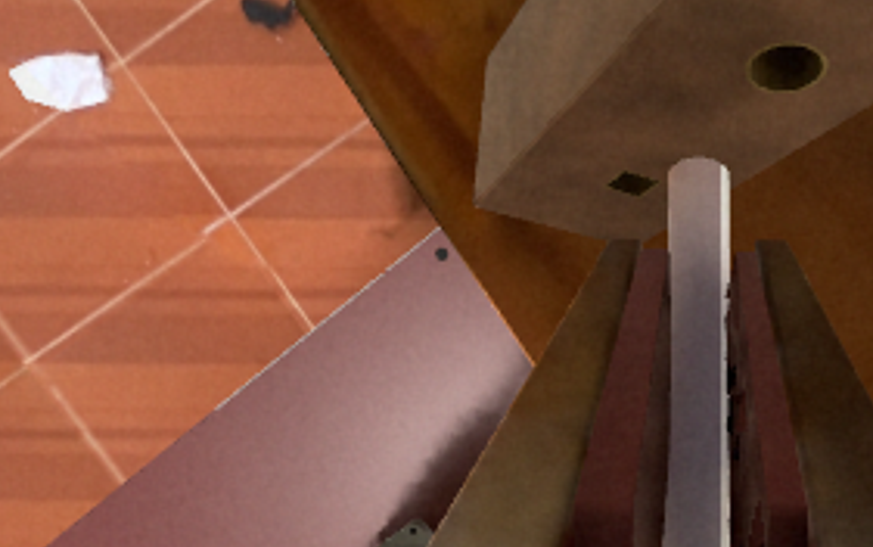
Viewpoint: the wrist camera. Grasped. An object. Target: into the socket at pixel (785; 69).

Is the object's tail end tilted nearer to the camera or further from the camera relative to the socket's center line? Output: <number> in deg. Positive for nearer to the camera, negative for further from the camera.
0

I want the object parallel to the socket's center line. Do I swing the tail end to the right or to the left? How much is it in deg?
0 degrees

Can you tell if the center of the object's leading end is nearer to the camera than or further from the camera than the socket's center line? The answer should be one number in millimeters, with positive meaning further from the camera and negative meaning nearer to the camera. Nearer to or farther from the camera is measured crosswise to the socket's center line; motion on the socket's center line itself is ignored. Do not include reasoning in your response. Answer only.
8

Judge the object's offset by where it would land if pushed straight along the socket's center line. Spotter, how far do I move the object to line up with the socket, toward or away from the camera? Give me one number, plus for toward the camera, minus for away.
+8 mm
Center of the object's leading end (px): (698, 170)
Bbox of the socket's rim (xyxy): [749, 45, 822, 90]
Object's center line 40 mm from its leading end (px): (696, 506)
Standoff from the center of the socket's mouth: 8 mm
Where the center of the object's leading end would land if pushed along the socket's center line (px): (699, 110)
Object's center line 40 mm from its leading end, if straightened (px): (697, 506)
